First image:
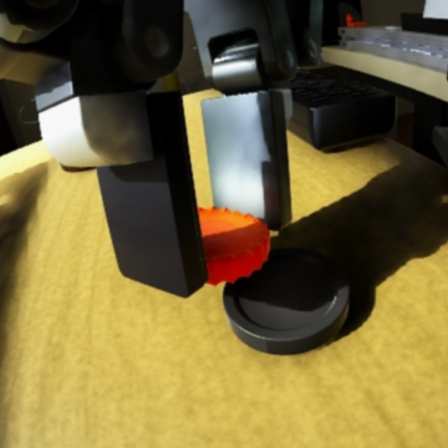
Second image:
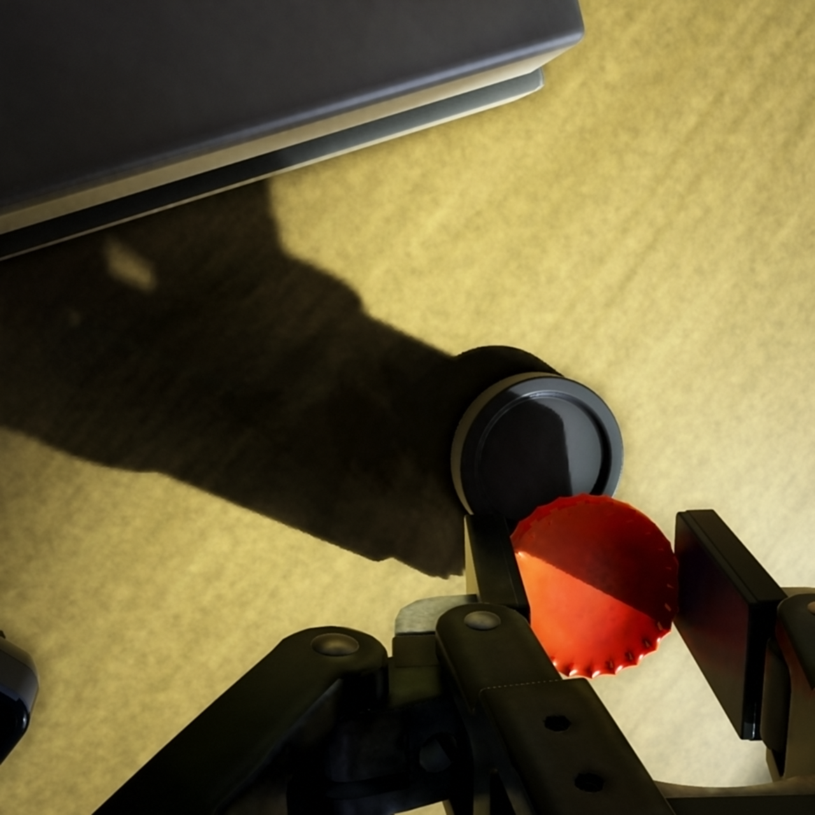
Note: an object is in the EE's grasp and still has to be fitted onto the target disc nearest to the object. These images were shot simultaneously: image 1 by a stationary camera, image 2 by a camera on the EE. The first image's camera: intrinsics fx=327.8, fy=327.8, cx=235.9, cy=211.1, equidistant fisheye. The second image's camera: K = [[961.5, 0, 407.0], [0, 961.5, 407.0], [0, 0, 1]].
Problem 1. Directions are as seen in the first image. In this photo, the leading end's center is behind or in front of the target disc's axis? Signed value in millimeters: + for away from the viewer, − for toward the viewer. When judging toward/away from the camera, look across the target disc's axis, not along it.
10
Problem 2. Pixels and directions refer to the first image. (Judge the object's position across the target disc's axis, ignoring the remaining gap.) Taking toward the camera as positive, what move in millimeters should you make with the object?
10 mm
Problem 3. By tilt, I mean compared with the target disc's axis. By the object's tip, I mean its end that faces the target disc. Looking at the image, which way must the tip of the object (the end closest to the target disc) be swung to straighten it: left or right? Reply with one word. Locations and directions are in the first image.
right
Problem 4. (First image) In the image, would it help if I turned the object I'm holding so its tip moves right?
Yes
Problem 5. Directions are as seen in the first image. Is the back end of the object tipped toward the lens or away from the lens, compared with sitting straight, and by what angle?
Away from the lens, 9°
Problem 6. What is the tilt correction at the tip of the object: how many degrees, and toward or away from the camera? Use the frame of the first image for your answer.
9° away from the camera
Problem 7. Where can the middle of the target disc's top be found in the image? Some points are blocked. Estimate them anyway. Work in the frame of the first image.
(285, 287)
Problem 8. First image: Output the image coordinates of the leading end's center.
(206, 252)
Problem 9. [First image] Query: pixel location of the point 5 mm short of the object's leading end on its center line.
(205, 234)
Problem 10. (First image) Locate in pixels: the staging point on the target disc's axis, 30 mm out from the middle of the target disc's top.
(273, 179)
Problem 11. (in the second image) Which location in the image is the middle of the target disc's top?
(544, 463)
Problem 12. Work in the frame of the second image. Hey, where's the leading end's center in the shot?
(583, 579)
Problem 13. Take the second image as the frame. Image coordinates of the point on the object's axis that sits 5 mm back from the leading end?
(589, 588)
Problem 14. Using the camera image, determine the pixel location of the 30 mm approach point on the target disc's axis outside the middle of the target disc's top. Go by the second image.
(619, 504)
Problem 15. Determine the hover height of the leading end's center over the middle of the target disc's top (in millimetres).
8
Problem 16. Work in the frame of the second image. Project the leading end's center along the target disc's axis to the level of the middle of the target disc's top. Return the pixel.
(564, 565)
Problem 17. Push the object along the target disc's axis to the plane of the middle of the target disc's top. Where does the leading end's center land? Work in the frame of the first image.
(212, 275)
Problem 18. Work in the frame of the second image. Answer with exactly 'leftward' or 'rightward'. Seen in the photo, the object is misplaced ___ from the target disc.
rightward
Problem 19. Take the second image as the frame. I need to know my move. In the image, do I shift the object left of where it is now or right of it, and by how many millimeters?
Left of it, 4 mm
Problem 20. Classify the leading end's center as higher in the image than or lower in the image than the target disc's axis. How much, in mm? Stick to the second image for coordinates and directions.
20 mm lower
